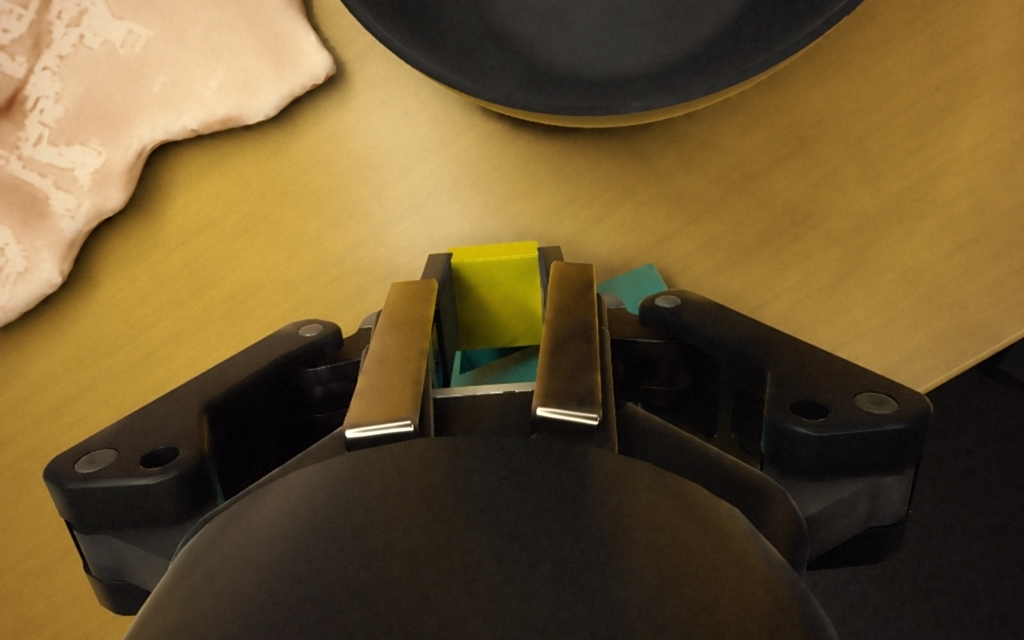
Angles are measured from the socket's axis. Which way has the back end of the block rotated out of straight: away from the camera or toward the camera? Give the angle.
Away from the camera, 2.3°
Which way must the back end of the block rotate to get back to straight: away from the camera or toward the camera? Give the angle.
Toward the camera, 2.3°
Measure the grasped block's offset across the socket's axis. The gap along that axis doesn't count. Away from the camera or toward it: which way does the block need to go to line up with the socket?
away
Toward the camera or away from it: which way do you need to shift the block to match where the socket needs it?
Away
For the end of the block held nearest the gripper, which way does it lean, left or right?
right
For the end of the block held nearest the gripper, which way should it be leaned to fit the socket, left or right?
left
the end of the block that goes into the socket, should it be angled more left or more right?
right
